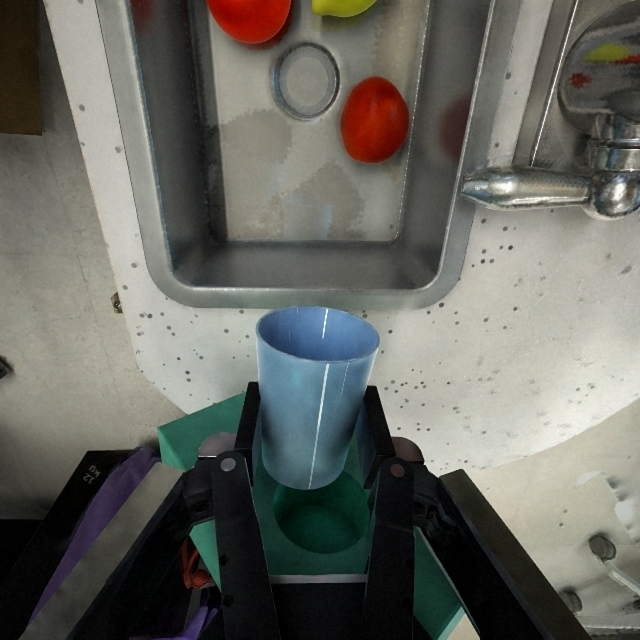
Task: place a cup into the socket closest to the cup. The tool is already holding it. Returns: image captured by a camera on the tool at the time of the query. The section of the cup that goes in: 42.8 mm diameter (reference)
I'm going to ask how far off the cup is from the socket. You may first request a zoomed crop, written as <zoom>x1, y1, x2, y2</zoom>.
<zoom>160, 280, 500, 620</zoom>
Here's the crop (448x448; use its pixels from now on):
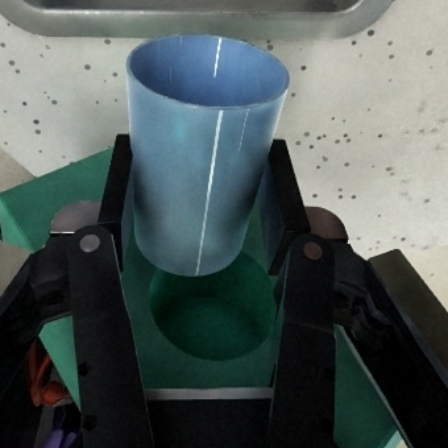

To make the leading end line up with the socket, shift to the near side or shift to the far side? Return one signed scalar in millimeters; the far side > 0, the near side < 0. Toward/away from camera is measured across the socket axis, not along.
-13

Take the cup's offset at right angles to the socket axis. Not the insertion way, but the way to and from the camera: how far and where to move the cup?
13 mm closer to the camera

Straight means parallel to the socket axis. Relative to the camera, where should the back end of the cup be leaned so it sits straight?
Toward the camera

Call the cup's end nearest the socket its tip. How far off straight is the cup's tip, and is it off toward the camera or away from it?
4°, toward the camera

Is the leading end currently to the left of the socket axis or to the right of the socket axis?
left

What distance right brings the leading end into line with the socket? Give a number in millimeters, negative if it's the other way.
+11
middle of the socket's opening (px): (213, 294)
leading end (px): (189, 233)
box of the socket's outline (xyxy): [149, 242, 276, 360]
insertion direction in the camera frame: [-0.11, 0.87, 0.47]
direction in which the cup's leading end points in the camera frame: [-0.11, 0.90, 0.41]

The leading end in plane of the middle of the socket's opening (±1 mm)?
no
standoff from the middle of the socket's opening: 13 mm
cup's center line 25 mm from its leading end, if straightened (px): (195, 179)
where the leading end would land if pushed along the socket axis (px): (185, 258)
